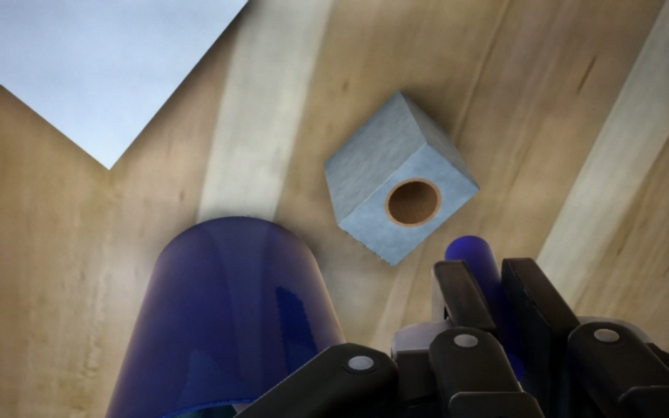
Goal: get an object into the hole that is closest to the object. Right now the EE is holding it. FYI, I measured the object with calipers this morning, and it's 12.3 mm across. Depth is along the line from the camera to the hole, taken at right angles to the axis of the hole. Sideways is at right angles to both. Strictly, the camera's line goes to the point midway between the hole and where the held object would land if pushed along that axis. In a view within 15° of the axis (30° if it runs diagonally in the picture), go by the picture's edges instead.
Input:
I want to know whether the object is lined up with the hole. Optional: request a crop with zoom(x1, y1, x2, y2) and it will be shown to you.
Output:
zoom(320, 120, 510, 310)
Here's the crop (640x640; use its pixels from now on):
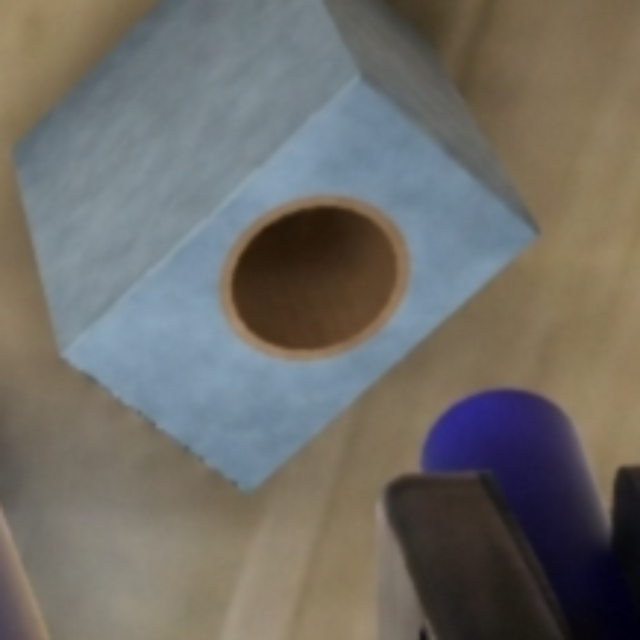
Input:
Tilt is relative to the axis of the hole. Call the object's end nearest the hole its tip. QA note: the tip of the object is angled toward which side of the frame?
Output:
Right
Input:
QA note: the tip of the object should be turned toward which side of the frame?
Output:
Left
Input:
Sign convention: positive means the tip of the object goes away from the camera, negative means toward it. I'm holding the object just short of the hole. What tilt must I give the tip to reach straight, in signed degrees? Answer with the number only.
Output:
-9
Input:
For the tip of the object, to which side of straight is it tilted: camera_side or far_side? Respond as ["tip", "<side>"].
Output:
["tip", "far_side"]
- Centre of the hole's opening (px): (314, 279)
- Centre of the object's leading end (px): (500, 455)
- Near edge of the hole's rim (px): (284, 215)
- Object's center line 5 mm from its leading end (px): (509, 489)
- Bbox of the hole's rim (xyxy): [232, 206, 397, 350]
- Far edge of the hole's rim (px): (343, 342)
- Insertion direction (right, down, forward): [-0.13, -0.53, 0.84]
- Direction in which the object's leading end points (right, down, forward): [0.02, -0.44, 0.90]
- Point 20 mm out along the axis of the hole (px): (369, 409)
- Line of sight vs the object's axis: 31 degrees
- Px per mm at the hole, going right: 11.5
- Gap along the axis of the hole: 31.2 mm
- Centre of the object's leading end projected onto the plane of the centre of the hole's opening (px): (398, 247)
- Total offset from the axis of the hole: 7.8 mm
